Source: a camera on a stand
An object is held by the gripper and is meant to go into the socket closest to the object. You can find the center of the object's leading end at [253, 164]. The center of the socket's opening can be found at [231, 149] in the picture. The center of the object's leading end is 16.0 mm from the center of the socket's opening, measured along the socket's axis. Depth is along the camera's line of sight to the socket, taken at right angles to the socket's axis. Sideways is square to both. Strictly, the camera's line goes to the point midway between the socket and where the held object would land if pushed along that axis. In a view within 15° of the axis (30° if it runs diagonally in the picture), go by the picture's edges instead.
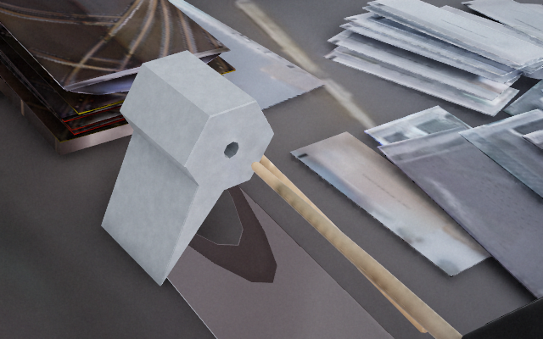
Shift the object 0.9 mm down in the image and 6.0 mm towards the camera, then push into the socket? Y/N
No. That move goes the wrong way. Tilt the object's tail end 2.3° up in the image and 2.8° away from the camera, pivoting on its leading end. Shift the object 0.9 mm down in the image and 6.0 mm away from the camera. Then push it straight in.
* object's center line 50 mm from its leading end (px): [352, 252]
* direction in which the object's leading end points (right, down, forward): [-0.58, -0.50, 0.64]
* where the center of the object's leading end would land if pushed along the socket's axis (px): [223, 140]
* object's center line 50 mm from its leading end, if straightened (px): [360, 249]
